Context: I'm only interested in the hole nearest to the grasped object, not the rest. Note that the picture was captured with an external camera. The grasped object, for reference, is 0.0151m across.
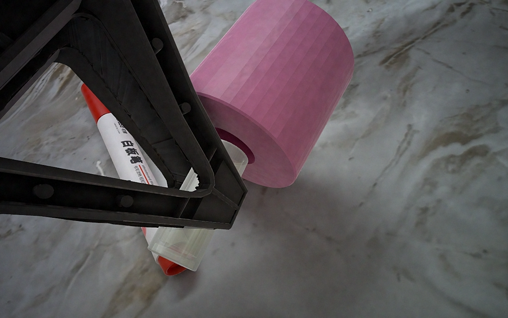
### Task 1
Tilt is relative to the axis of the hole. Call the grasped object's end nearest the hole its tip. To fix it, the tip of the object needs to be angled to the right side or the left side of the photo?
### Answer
It needs to be angled to the right side.

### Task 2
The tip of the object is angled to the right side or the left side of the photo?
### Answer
It is angled to the left side.

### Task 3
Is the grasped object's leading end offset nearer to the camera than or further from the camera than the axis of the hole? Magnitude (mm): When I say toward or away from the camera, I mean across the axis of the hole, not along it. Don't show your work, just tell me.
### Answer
0.3 mm nearer
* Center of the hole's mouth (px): (230, 146)
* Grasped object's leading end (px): (227, 152)
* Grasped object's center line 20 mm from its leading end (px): (198, 206)
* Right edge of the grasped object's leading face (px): (247, 163)
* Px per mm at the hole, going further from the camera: 1.1
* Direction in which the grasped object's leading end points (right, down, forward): [0.39, -0.82, 0.41]
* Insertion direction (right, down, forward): [0.50, -0.78, 0.37]
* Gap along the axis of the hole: 2.3 mm
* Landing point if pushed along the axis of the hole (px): (230, 146)
